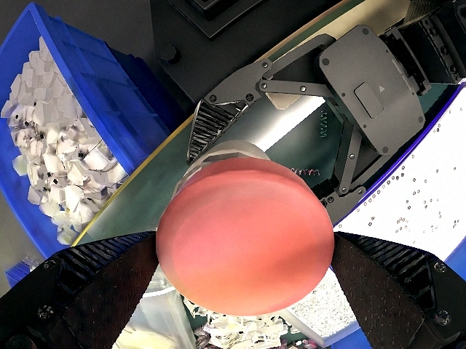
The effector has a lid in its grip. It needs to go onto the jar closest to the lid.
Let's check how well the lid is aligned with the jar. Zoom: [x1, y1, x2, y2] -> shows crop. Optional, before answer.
[100, 80, 360, 340]
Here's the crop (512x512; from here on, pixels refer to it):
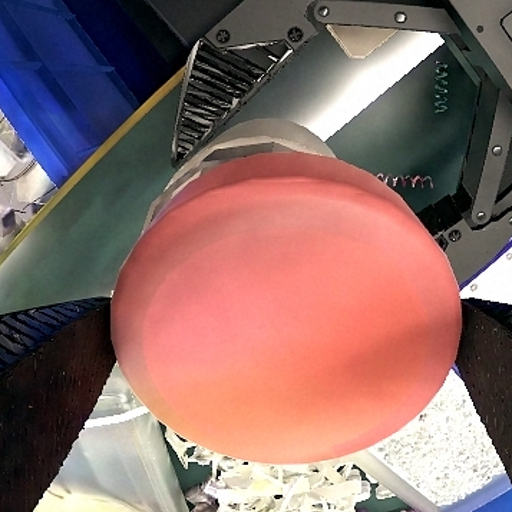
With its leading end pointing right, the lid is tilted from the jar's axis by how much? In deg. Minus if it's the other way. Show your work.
Leading end at (286, 297)
20 mm back along its center line: (286, 342)
If it were straight, that would be at (285, 338)
The difference has a component of 1.2 px right
At about 4.45 px/mm, that's 1.2 / 4.45 = 0.3 mm
Its rear end leans asin(0.3 / 20) = 1° that way, so its leading end points left
=> -1
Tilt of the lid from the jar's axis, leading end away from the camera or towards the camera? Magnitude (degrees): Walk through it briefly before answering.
Leading end at (286, 297)
20 mm back along its center line: (286, 342)
If it were straight, that would be at (285, 338)
The difference has a component of 4.3 px away from the camera
At about 3.67 px/mm, that's 4.3 / 3.67 = 1.2 mm
Its rear end leans asin(1.2 / 20) = 3° that way, so its leading end points towards the camera
=> 3° towards
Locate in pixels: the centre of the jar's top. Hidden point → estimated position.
(255, 278)
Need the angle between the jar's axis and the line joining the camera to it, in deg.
25
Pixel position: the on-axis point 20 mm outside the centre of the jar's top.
(249, 312)
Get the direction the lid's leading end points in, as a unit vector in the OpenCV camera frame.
[0.05, -0.28, 0.96]
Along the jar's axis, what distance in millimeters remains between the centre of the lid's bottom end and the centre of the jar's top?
10.8 mm
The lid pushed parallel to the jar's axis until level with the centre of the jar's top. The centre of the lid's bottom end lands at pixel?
(286, 280)
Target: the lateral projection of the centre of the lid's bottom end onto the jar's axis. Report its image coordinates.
(252, 295)
